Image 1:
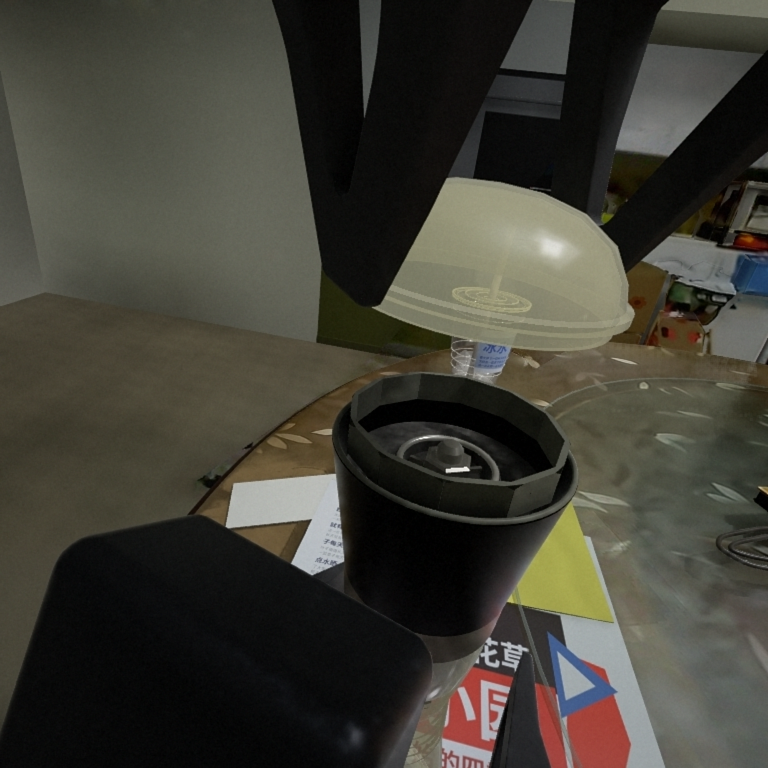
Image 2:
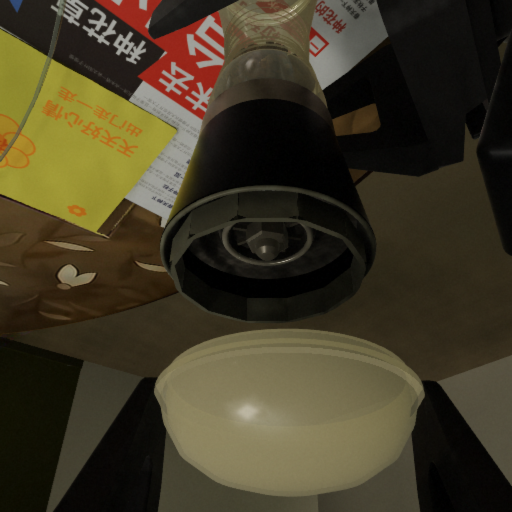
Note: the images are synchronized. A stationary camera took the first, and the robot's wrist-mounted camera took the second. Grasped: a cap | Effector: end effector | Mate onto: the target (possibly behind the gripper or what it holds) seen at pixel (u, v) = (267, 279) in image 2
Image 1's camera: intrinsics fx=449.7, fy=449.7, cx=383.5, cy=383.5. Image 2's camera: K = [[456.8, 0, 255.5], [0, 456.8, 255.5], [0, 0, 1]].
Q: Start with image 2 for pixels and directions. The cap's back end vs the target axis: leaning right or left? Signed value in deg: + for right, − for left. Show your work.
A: Leading end at x=286, y=388
20 mm back along its center line: x=288, y=485
If it were straight, that would be at x=289, y=486
The difference has a component of 1.3 px left
At about 5.03 px/mm, that's 1.3 / 5.03 = 0.3 mm
Its back end leans asin(0.3 / 20) = 1° that way, so its leading end points right
Answer: -1
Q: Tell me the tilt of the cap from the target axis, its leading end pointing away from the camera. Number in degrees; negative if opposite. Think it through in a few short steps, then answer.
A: Leading end at x=286, y=388
20 mm back along its center line: x=288, y=485
If it were straight, that would be at x=289, y=486
The difference has a component of 0.9 px towards the camera
At about 0.86 px/mm, that's 0.9 / 0.86 = 1.0 mm
Its back end leans asin(1.0 / 20) = 3° that way, so its leading end points away from the camera
Answer: 3
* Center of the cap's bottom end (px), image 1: x=471, y=294
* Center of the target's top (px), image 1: x=458, y=416
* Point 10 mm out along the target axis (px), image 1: x=466, y=378
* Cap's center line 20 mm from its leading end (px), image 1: x=499, y=188
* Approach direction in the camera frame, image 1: [-0.12, 0.90, 0.42]
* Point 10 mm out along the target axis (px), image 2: x=267, y=312
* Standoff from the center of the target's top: 29.6 mm
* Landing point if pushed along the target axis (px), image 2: x=283, y=277
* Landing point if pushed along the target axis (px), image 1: x=445, y=421
